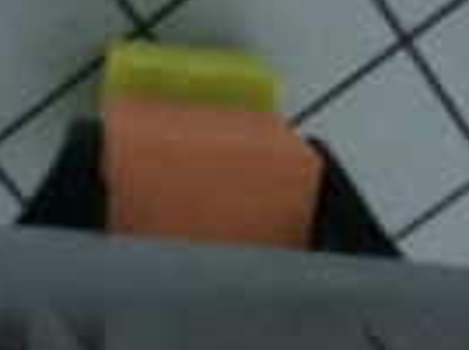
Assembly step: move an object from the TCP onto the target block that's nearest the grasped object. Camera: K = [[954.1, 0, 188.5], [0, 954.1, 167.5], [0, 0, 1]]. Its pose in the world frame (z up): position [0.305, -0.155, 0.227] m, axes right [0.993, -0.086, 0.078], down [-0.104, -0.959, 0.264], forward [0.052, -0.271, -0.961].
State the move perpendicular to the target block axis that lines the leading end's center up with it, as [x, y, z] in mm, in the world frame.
[1.1, 5.2, 0.0]
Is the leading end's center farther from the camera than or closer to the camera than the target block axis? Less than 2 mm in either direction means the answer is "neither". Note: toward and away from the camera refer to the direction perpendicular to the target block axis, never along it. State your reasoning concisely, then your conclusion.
Leading end at (182,187), target block at (184,157)
Gap along the axis ≈ 3.0 mm
Pushed straight on, it lands at (181,183)
Its miss has a component of 24.0 px farther from the camera
Scale that way ≈ 4.89 px/mm
Offset = 24.0 / 4.89 = 4.9 mm
Answer: farther
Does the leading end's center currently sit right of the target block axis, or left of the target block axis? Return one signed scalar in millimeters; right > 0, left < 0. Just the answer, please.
-2.0
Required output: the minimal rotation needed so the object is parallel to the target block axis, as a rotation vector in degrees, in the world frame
[0, -2, 0]
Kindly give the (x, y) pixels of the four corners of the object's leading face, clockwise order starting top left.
(103,93), (282,112), (256,275), (85,260)
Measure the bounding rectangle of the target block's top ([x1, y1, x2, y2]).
[90, 61, 282, 246]
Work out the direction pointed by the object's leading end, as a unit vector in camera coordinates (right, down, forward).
[-0.11, -0.27, 0.96]
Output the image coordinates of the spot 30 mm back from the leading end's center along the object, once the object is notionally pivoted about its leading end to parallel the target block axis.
(195,239)
